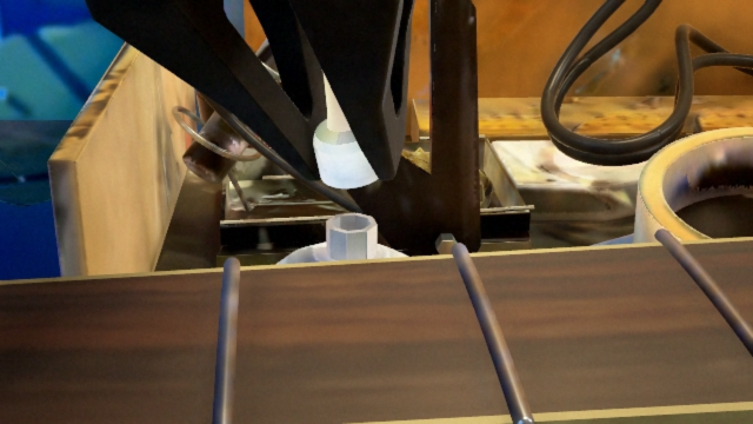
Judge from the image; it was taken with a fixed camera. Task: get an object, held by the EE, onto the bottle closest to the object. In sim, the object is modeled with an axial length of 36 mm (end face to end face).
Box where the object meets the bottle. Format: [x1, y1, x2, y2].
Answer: [230, 50, 430, 250]
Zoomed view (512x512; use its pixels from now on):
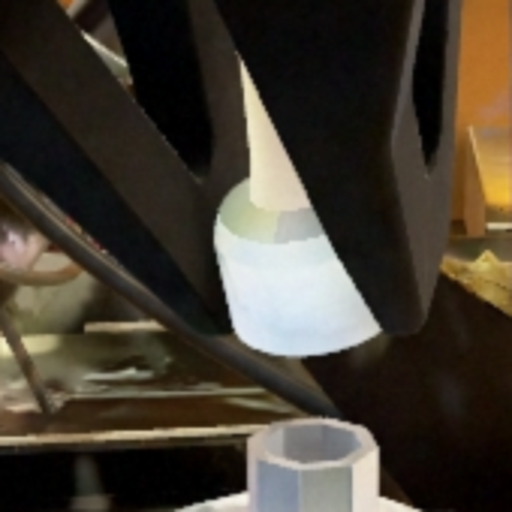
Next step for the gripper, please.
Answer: Tilt the object's upper end 10° right and 11° away from the camera, pivoting on its bottom. Shift the object 2.7 mm towards the camera. Then push it straight on.
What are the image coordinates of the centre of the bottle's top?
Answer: [312, 443]
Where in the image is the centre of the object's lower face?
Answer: [318, 306]
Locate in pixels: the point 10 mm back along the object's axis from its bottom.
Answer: [300, 214]
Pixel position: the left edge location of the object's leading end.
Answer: [232, 319]
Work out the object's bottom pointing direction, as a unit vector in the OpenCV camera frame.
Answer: [0.16, 0.81, 0.56]
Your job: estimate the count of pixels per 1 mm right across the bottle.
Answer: 10.6
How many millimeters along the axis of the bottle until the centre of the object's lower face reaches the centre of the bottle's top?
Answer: 12.7 mm
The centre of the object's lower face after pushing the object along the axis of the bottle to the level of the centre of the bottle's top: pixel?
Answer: [319, 431]
